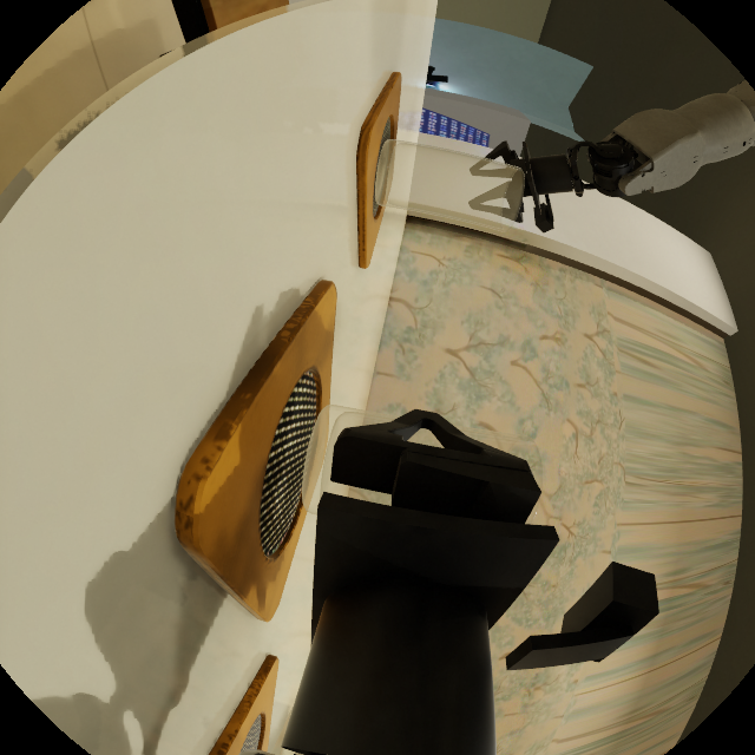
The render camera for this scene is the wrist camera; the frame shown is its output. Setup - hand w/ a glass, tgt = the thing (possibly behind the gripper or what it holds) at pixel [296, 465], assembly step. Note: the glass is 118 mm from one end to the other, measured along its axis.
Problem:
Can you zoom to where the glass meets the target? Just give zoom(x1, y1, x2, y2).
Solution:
zoom(130, 250, 520, 640)
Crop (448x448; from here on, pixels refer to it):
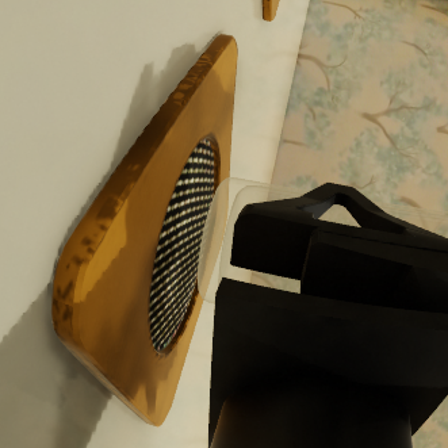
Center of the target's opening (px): [191, 247]
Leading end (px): [213, 238]
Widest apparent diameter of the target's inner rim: 220 px
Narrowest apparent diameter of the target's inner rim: 51 px
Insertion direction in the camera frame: [-0.98, -0.19, 0.03]
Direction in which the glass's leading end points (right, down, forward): [-0.98, -0.17, 0.04]
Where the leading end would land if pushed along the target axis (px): [202, 235]
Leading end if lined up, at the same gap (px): [203, 250]
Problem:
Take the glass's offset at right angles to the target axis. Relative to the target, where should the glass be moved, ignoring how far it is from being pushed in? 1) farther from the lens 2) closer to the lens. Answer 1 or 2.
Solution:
2
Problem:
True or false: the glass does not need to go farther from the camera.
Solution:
True
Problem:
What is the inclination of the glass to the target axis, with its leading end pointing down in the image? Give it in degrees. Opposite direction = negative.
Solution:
1
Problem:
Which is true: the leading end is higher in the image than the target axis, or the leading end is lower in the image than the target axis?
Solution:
Higher
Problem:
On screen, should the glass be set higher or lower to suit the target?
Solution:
lower
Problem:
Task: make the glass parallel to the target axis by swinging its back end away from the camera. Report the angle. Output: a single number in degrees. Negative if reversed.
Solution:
1
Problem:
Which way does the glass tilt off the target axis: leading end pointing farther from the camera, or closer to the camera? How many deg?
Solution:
Farther, 1°
